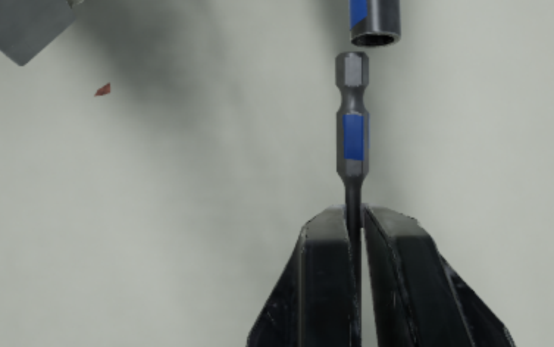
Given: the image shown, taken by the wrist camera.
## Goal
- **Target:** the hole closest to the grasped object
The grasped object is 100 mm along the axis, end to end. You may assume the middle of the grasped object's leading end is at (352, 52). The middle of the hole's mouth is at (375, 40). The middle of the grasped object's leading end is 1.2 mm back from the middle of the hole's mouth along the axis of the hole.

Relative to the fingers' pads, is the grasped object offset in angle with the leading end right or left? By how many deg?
Right, 1°
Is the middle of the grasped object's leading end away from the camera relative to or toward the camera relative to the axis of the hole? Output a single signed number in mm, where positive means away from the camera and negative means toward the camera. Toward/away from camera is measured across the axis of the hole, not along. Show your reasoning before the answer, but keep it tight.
Leading end at (352, 52), hole at (375, 40)
Gap along the axis ≈ 1.2 mm
Pushed straight in, it lands at (351, 46)
Its miss has a component of 4.7 px away from the camera
Scale that way ≈ 1.44 px/mm
Offset = 4.7 / 1.44 = 3.3 mm
Final answer: 3.3
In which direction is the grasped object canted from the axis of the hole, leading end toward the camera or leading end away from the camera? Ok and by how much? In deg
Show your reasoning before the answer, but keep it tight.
If it were straight, the grasped object would be seen about 74° from end-on
It's seen about 87° from end-on
Its tail end leans 87 - 74 = 13° away from the camera, so its leading end points toward the camera
Final answer: Toward, 13°
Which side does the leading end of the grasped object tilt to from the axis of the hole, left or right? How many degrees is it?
Right, 1°
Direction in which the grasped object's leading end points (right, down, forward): [-0.02, -0.99, -0.14]
